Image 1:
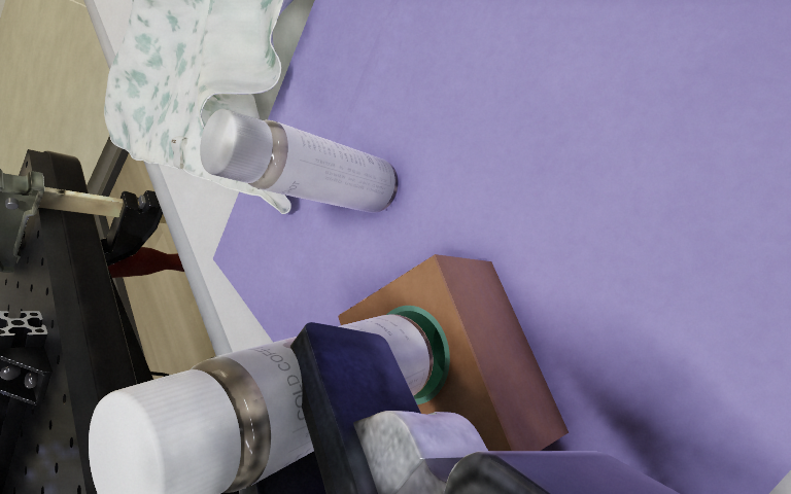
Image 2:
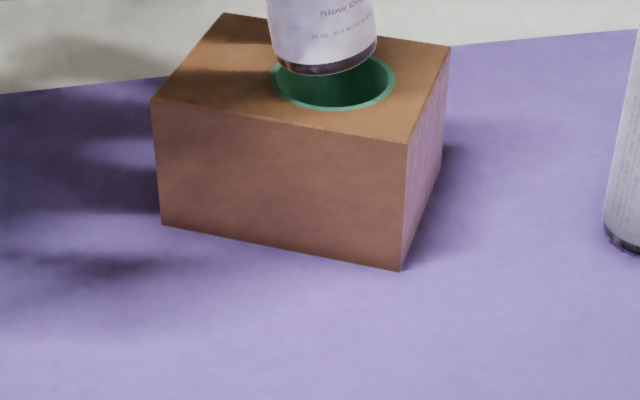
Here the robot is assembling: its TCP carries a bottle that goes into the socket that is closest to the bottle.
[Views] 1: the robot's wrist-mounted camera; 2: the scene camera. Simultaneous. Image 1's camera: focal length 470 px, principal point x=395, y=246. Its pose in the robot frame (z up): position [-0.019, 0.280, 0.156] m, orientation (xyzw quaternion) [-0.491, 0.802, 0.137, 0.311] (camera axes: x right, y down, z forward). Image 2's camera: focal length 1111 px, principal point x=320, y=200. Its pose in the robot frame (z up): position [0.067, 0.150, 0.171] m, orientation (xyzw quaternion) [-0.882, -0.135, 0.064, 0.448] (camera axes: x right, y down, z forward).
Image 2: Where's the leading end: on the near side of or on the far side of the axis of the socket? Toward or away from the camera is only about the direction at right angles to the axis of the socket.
near side
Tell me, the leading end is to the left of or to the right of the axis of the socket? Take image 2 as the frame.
left
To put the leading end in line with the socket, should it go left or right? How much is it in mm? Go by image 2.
right, 1.4 mm
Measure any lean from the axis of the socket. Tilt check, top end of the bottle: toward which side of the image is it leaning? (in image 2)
Left
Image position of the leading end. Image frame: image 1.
x=399, y=354
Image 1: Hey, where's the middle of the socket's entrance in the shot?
x=408, y=354
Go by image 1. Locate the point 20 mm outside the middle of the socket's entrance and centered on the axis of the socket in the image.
x=363, y=360
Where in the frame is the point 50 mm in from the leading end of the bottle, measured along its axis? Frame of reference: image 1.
x=264, y=406
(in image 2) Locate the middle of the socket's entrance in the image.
x=332, y=77
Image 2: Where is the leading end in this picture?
x=326, y=52
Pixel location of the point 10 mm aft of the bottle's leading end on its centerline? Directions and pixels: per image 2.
x=320, y=13
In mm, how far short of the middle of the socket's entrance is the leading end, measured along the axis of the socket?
8.4 mm
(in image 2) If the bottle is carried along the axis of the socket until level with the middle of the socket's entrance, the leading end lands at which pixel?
x=326, y=84
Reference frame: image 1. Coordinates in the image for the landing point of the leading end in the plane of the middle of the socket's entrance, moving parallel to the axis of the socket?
x=417, y=351
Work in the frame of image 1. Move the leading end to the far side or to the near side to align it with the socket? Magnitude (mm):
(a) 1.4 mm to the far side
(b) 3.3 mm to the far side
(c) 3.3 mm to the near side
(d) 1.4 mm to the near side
b
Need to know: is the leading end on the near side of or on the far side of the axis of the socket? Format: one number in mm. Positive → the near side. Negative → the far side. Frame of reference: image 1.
3.3
